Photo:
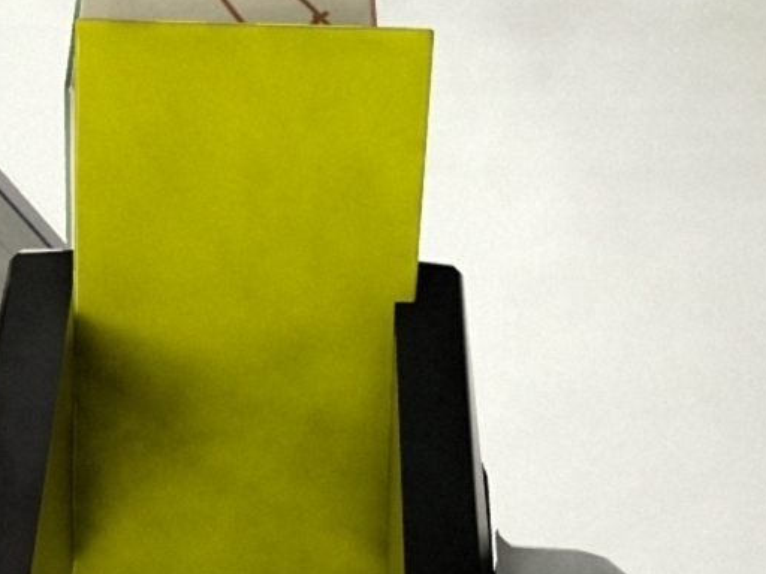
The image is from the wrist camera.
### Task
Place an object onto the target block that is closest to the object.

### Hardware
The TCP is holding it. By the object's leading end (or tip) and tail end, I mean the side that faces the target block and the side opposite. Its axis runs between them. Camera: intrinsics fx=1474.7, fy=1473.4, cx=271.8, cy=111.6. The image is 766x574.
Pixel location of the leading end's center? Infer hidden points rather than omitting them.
(245, 285)
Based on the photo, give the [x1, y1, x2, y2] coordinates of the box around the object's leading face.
[74, 14, 434, 492]
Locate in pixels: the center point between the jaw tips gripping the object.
(245, 313)
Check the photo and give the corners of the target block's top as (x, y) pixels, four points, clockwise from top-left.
(60, 86), (386, 107), (346, 291), (64, 275)
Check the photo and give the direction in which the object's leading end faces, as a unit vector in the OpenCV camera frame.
[0.01, -0.61, 0.79]
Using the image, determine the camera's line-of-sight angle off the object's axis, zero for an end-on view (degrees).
44
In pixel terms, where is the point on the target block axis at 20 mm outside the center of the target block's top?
(209, 363)
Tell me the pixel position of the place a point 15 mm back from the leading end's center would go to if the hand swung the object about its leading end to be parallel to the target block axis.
(243, 422)
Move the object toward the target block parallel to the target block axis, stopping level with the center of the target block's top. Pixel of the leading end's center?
(247, 184)
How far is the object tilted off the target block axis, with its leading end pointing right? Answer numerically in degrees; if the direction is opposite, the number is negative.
1
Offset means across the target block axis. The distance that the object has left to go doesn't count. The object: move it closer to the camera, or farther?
Farther
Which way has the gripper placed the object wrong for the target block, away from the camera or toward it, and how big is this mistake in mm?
Toward the camera, 2.2 mm.
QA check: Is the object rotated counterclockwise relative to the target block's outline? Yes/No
Yes
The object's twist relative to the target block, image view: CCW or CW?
CCW
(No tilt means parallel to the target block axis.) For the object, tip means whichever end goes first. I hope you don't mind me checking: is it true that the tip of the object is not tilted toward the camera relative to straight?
Yes
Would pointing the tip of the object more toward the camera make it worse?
No
